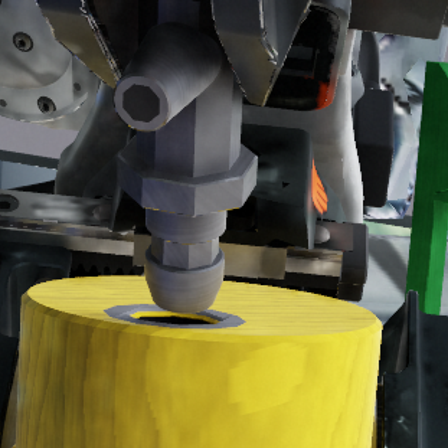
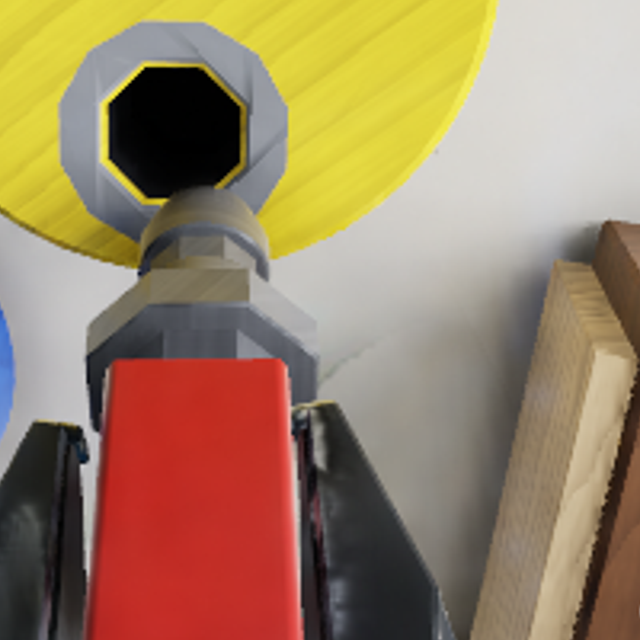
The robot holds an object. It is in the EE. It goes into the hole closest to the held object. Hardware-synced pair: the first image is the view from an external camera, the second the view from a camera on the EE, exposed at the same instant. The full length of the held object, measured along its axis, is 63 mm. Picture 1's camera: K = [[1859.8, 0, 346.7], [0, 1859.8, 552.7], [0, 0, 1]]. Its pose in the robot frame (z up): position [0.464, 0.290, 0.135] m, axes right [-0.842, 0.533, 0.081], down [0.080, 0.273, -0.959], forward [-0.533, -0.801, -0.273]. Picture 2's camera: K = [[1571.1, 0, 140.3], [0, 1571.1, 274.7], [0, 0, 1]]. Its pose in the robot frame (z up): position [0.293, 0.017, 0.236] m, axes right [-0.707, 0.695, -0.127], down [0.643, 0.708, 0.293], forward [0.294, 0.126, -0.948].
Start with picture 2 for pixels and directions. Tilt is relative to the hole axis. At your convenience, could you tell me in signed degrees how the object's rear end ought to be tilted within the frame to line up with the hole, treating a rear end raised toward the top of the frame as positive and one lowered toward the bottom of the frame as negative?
+19.9°
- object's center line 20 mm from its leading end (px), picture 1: [187, 180]
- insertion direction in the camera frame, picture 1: [-0.08, 0.96, 0.27]
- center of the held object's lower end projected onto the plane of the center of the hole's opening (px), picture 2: [208, 215]

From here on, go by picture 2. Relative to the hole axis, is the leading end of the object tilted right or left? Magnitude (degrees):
4.6° left

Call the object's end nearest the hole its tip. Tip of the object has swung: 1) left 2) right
1
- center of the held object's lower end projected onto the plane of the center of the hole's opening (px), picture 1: [181, 325]
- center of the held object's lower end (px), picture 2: [204, 226]
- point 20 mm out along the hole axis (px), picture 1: [182, 189]
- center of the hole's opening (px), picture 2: [172, 136]
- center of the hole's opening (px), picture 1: [175, 316]
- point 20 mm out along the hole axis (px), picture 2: [147, 186]
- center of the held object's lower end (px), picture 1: [183, 299]
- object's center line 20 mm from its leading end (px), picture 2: [202, 363]

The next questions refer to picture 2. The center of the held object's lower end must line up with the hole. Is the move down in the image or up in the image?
up

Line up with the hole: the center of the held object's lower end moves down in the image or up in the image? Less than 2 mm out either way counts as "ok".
up
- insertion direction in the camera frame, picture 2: [0.13, -0.29, 0.95]

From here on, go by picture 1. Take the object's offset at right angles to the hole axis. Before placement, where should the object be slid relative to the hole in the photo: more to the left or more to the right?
It should be slid more to the left.
